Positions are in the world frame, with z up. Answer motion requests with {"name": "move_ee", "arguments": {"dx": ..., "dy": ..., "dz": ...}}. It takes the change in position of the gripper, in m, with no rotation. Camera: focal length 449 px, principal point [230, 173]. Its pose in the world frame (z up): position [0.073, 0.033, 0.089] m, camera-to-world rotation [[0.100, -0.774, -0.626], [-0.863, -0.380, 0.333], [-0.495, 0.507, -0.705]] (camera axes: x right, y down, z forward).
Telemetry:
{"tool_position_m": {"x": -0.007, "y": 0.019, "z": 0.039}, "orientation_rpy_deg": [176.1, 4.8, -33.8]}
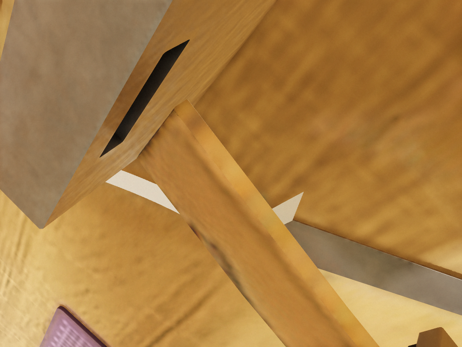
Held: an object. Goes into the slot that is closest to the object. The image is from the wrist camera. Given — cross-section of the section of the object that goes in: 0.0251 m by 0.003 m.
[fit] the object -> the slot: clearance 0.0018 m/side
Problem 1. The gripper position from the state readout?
{"x": -0.007, "y": 0.019, "z": 0.039}
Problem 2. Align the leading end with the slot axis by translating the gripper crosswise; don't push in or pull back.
{"name": "move_ee", "arguments": {"dx": 0.003, "dy": -0.002, "dz": 0.002}}
